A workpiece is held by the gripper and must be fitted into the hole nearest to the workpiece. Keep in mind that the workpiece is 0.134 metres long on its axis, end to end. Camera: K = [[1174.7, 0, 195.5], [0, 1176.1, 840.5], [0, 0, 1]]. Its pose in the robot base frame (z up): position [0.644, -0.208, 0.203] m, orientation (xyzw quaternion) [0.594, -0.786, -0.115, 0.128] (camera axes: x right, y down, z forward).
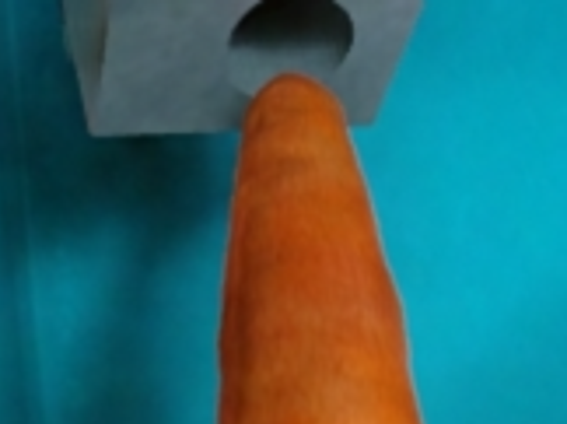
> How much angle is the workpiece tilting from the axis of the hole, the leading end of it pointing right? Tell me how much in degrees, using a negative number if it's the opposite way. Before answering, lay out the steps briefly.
Leading end at [290, 83]
30 mm back along its center line: [306, 348]
If it were straight, that would be at [352, 343]
The difference has a component of 46.0 px left
At about 10.22 px/mm, that's 46.0 / 10.22 = 4.5 mm
Its rear end leans asin(4.5 / 30) = 9° that way, so its leading end points right
=> 9
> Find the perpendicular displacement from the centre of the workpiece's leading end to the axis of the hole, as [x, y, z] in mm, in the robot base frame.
[1.2, -0.3, 2.2]
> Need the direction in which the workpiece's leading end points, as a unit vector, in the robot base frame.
[0.85, -0.22, -0.48]
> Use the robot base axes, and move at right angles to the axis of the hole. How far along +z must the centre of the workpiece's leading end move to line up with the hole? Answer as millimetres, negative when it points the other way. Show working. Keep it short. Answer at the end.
Move right ≈ 0.8 mm, along [0.03, -0.98, 0.20]
Move to the far side ≈ -2.4 mm, along [-0.48, -0.19, -0.85]
z: 0.8 × 0.2 + -2.4 × -0.85 = 2.2 mm
=> 2.2
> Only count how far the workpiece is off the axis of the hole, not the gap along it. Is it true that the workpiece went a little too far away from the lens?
Yes
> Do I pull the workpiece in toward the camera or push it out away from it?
Pull it in toward the camera, 2.4 mm.
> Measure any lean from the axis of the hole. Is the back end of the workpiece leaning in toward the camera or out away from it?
toward
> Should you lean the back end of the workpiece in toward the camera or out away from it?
away
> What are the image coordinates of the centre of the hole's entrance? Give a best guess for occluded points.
[289, 46]
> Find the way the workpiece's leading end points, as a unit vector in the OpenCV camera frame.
[-0.04, -0.99, 0.16]
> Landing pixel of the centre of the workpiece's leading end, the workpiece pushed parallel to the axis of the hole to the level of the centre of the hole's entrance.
[285, 66]
